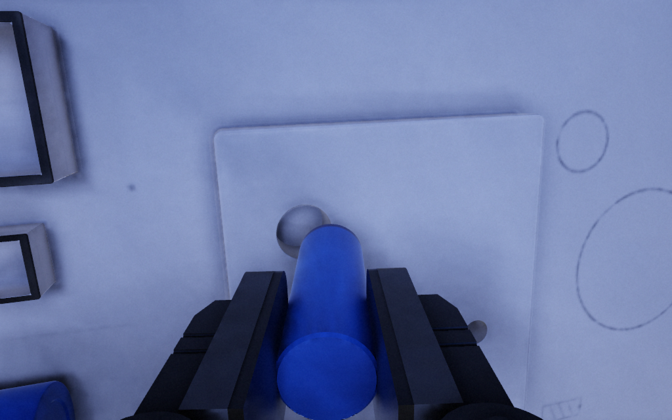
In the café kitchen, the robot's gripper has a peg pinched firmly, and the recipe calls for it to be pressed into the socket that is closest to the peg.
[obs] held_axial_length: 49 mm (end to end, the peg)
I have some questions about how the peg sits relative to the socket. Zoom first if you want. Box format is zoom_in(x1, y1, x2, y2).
zoom_in(150, 100, 470, 420)
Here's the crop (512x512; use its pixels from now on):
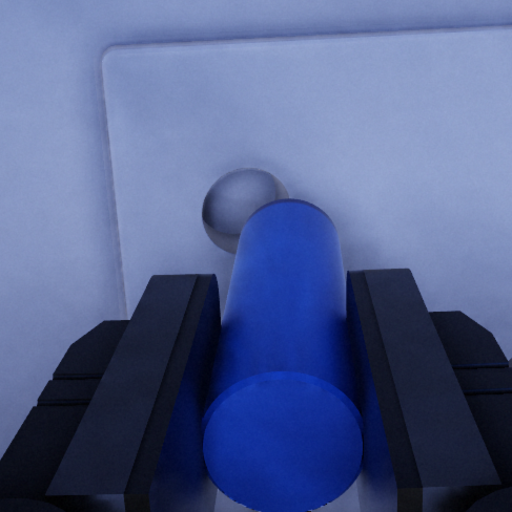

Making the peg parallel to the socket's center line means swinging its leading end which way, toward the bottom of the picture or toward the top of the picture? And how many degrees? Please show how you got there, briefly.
Leading end at (289, 245)
30 mm back along its center line: (287, 341)
If it were straight, that would be at (347, 322)
The difference has a component of 16.3 px toward the bottom of the picture
At about 7.69 px/mm, that's 16.3 / 7.69 = 2.1 mm
Its back end leans asin(2.1 / 30) = 4° that way, so its leading end points toward the top of the picture
=> 4° down

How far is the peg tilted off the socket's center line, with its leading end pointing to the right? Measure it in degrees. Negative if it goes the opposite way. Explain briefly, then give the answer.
Leading end at (289, 245)
30 mm back along its center line: (287, 341)
If it were straight, that would be at (347, 322)
The difference has a component of 58.8 px to the left
At about 8.07 px/mm, that's 58.8 / 8.07 = 7.3 mm
Its back end leans asin(7.3 / 30) = 14° that way, so its leading end points to the right
=> 14

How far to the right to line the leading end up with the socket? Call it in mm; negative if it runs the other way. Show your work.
Leading end at (289, 245), socket at (247, 212)
Gap along the axis ≈ 21.4 mm
Pushed straight in, it lands at (262, 210)
Its miss has a component of 15.4 px to the right
Scale that way ≈ 5.24 px/mm
Offset = 15.4 / 5.24 = 2.9 mm
=> -2.9

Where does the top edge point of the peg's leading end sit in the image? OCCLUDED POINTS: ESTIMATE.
(289, 197)

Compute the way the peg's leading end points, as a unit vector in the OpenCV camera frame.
[0.00, -0.29, 0.96]

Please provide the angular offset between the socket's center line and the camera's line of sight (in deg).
19
